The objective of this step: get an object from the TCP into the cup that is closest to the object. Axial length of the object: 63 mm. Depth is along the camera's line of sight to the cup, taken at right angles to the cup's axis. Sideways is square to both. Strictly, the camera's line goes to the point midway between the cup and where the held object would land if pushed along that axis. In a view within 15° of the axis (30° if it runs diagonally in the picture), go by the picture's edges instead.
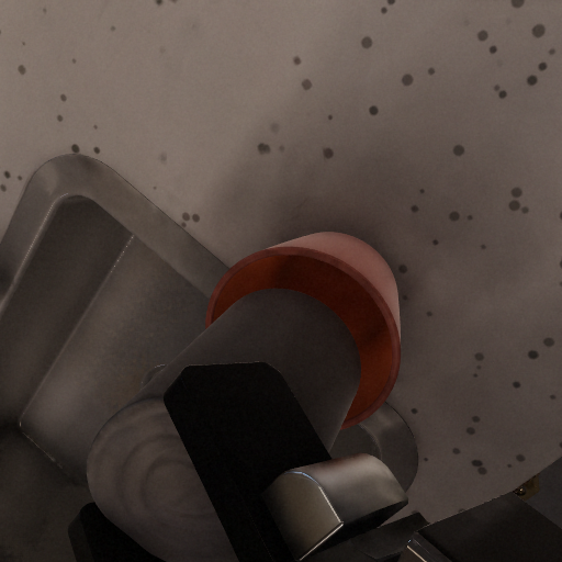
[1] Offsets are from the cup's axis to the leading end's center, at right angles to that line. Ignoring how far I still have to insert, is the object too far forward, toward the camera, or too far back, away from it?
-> It's too far back.
